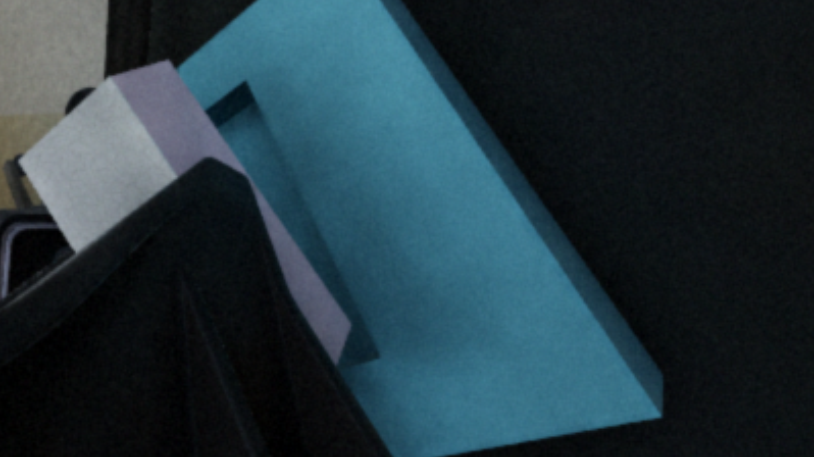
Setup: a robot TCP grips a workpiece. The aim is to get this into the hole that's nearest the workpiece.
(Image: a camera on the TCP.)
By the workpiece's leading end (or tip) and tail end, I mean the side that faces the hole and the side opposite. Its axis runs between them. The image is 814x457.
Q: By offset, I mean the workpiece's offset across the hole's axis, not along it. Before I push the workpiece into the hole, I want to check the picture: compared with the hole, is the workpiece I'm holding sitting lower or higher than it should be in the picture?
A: higher
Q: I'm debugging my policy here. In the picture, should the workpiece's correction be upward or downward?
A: Downward
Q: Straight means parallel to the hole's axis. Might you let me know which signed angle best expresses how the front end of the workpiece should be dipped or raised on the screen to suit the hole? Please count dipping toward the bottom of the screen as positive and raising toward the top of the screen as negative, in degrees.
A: +20°
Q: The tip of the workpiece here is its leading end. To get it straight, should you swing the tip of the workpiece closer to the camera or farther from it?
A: closer
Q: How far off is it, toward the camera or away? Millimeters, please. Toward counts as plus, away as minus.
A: -1.5 mm
